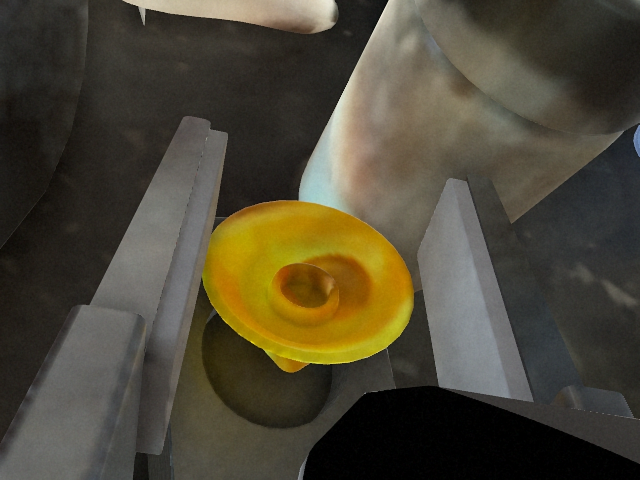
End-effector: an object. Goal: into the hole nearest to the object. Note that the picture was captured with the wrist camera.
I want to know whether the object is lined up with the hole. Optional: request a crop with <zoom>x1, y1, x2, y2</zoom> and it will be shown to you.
<zoom>180, 180, 480, 480</zoom>
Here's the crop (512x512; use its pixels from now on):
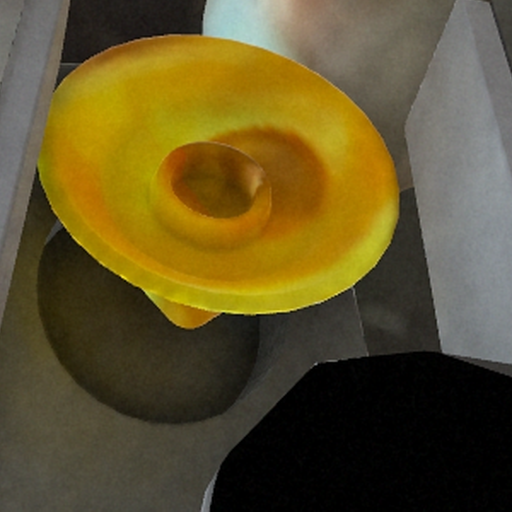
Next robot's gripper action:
Swing the object's upper end 5 degrees to the right and 18 degrees toward the bottom of the picture, pivoting on its lower end. Shift the object 2 mm toward the bottom of the picture. Then slide it straight in.
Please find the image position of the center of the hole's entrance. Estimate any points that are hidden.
(167, 290)
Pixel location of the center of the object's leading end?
(191, 259)
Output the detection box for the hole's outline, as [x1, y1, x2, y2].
[36, 170, 289, 424]
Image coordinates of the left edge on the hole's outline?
(36, 276)
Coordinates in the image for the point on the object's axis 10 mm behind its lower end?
(209, 200)
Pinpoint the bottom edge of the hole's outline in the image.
(163, 424)
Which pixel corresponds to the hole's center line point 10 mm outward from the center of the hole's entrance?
(193, 261)
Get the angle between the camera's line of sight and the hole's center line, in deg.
24 degrees
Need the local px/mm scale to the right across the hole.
8.6
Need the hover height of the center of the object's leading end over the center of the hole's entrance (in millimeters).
5 mm
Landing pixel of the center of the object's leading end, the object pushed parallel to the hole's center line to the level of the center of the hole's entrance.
(179, 273)
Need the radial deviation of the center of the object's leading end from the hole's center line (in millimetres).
3 mm
